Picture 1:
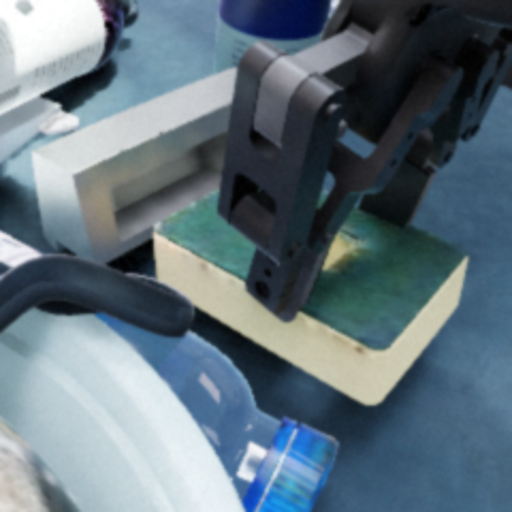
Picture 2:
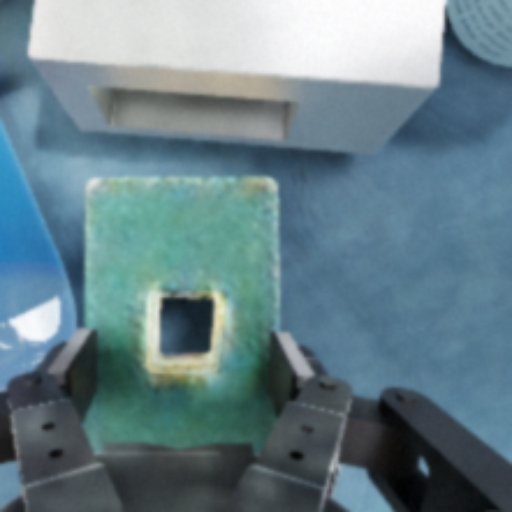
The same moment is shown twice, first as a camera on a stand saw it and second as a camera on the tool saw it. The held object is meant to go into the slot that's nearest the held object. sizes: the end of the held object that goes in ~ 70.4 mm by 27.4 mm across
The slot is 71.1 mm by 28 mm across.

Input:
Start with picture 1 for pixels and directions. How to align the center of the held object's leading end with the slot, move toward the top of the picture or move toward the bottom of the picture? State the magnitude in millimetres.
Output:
9 mm up

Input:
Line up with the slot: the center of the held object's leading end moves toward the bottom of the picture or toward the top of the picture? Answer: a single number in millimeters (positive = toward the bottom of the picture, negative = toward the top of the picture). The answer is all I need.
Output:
-9

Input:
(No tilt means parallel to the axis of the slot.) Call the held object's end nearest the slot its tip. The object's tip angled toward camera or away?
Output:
toward

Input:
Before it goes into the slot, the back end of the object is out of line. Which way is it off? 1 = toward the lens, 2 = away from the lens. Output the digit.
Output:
2

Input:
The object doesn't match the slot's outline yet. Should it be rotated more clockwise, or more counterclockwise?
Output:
It should be rotated more counterclockwise.

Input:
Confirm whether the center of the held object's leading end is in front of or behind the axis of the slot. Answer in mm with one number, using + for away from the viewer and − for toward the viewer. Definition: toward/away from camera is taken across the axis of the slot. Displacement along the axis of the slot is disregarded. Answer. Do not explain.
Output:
5

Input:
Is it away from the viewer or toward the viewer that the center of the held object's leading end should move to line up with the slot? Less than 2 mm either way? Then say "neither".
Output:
toward
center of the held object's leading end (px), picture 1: [208, 220]
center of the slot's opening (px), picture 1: [177, 183]
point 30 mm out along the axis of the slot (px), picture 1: [220, 203]
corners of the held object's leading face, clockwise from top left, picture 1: [150, 224], [256, 166], [256, 216], [155, 279]
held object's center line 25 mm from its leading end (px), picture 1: [251, 240]
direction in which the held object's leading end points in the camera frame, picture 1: [-0.78, -0.36, 0.52]
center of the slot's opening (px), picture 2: [194, 115]
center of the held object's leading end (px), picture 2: [183, 184]
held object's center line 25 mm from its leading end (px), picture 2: [183, 248]
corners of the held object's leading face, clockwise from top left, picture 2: [89, 174], [275, 174], [262, 192], [106, 192]
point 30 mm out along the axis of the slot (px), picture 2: [186, 195]
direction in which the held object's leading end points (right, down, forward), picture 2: [0.00, -1.00, -0.04]
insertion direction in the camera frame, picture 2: [0.10, -0.99, 0.04]
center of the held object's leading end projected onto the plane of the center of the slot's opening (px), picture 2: [189, 128]
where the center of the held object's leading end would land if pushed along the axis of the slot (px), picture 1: [176, 204]

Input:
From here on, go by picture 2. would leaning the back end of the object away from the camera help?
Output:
no

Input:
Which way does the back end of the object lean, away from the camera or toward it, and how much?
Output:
Away from the camera, 4 degrees.
